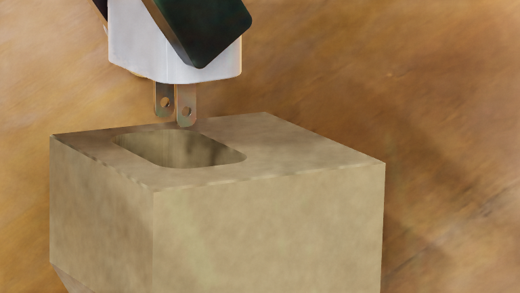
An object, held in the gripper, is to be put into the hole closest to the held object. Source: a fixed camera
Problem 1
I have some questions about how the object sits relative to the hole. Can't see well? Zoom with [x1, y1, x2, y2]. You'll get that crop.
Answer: [30, 33, 290, 293]
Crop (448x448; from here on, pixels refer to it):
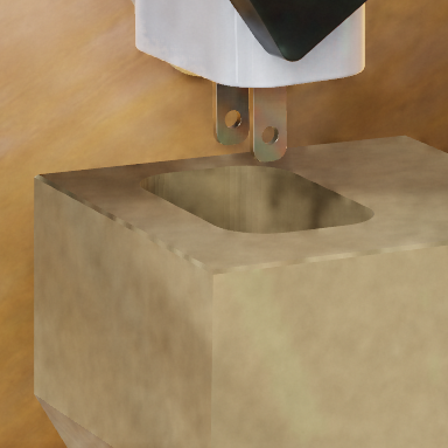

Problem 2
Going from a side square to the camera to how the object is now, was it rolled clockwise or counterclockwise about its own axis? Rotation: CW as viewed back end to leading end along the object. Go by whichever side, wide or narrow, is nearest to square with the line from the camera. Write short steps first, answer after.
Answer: Across its leading end, its midline runs from (233, 154) to (265, 149)
Square to the camera, that would run from (231, 152) to (267, 151)
So it's rolled about 29° counterclockwise
Answer: counterclockwise

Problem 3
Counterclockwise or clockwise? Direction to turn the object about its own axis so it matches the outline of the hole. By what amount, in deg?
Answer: 2 degrees clockwise

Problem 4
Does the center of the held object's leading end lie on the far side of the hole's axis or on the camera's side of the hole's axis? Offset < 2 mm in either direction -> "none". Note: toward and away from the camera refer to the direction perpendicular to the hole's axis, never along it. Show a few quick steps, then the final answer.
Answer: Leading end at (249, 152), hole at (255, 198)
Gap along the axis ≈ 7.8 mm
Pushed straight in, it lands at (249, 197)
Its miss has a component of 0.9 px away from the camera
Scale that way ≈ 1.48 px/mm
Offset = 0.9 / 1.48 = 0.6 mm
Answer: none

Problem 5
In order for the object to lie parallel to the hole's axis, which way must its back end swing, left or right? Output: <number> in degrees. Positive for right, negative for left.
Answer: 1

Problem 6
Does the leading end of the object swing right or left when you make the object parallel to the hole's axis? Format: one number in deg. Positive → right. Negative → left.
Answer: -1

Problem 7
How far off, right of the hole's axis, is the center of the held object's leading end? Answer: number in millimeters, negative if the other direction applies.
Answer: -1.1

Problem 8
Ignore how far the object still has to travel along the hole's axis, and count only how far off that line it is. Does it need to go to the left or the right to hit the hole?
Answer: right

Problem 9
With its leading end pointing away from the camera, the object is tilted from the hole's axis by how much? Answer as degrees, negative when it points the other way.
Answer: 1

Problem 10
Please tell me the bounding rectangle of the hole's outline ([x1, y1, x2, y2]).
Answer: [140, 165, 373, 233]

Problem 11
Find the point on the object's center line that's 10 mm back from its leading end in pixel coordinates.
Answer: (249, 93)

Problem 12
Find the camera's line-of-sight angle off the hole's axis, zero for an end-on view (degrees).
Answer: 76

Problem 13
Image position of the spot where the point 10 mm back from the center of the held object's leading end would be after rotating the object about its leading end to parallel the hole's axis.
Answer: (250, 93)

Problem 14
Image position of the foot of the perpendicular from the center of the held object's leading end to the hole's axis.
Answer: (256, 153)
